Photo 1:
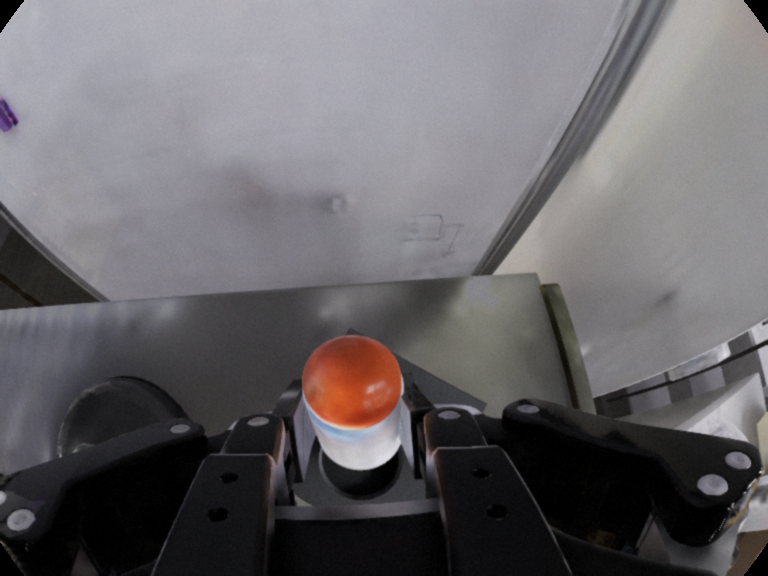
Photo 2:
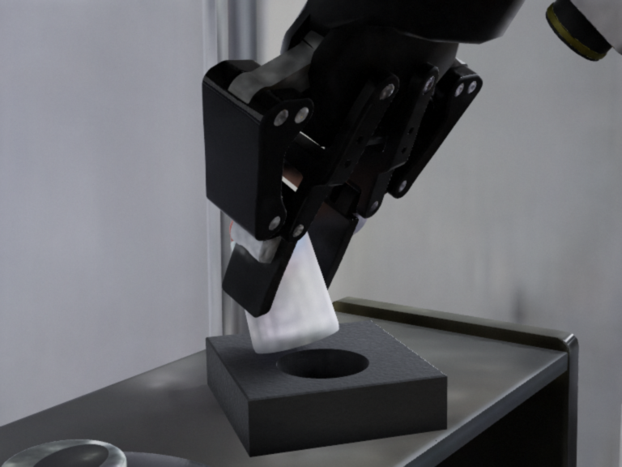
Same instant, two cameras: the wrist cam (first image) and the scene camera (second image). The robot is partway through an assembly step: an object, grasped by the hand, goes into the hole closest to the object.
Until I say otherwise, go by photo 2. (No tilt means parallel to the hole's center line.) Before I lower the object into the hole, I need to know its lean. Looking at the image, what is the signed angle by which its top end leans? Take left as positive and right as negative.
14°
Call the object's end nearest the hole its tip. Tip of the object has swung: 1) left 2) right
2
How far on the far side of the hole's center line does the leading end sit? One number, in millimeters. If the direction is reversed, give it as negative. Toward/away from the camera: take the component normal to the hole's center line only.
9
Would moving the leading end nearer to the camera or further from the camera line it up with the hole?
Nearer
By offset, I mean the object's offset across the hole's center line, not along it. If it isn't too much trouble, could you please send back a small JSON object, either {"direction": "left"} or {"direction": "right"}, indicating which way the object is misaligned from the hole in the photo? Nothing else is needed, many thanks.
{"direction": "left"}
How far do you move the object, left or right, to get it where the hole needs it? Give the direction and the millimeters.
10 mm right
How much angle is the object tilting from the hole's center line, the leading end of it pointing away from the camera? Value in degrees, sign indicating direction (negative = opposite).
-8
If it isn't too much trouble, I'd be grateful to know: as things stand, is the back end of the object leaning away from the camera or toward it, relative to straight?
Away
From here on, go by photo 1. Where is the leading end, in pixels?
(360, 431)
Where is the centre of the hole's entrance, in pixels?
(360, 460)
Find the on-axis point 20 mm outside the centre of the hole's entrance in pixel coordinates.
(361, 463)
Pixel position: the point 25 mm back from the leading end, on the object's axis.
(356, 409)
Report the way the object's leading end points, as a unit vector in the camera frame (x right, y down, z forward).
[-0.01, 0.69, 0.72]
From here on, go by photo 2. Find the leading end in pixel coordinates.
(297, 340)
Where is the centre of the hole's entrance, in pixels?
(322, 362)
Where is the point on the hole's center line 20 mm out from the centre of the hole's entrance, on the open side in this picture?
(321, 313)
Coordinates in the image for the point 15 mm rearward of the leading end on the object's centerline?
(287, 304)
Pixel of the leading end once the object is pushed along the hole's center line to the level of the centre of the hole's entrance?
(297, 356)
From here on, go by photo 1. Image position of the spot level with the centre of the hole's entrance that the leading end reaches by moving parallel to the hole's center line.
(360, 431)
